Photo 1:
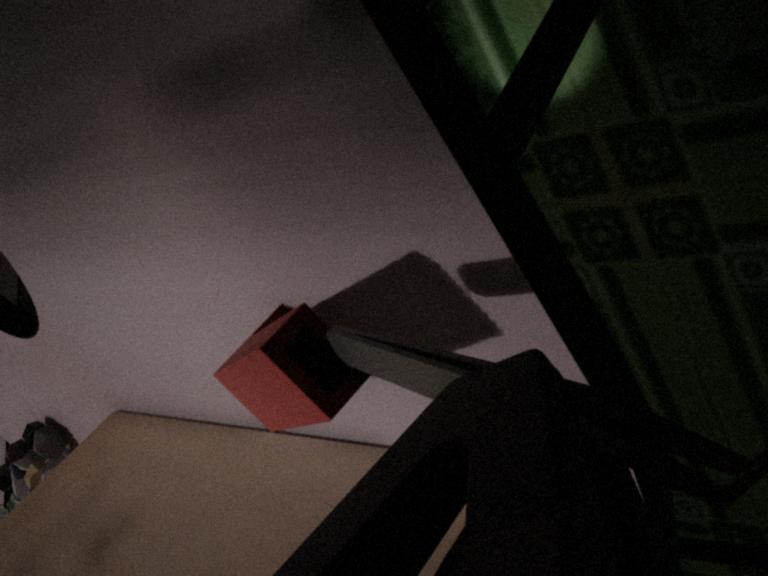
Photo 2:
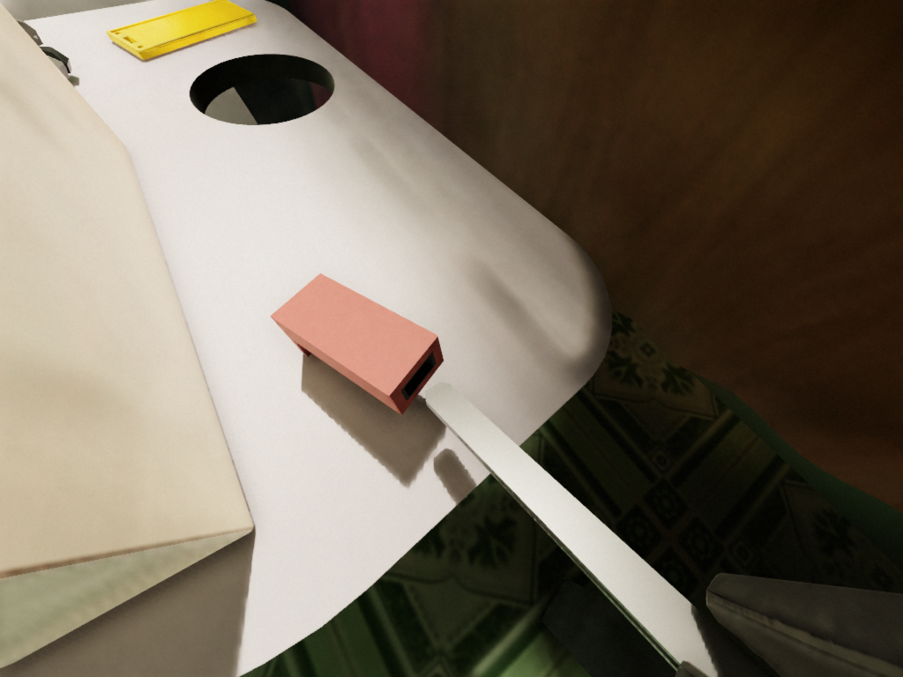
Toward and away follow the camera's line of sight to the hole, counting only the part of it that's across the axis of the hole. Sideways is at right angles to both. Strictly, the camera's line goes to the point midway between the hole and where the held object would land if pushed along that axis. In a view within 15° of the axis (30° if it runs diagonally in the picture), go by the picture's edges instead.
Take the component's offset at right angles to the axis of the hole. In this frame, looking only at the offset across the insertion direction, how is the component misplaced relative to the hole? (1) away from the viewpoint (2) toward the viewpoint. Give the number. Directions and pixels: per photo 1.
1
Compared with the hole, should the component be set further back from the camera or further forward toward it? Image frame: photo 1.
Further forward
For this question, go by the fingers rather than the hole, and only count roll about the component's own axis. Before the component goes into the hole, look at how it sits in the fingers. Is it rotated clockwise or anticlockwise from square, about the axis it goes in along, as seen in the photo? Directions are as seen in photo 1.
It's rotated clockwise from square.
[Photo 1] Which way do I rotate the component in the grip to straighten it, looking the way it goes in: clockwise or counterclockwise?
counterclockwise
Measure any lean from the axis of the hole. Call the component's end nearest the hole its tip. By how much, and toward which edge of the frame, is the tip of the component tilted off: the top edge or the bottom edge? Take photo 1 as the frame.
16° toward the top edge
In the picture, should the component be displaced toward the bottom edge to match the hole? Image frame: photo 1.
Yes
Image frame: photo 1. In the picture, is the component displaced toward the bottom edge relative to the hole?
No
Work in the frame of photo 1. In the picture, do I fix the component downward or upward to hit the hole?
Fix it downward in the picture.
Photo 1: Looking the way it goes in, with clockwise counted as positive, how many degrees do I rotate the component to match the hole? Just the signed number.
-9
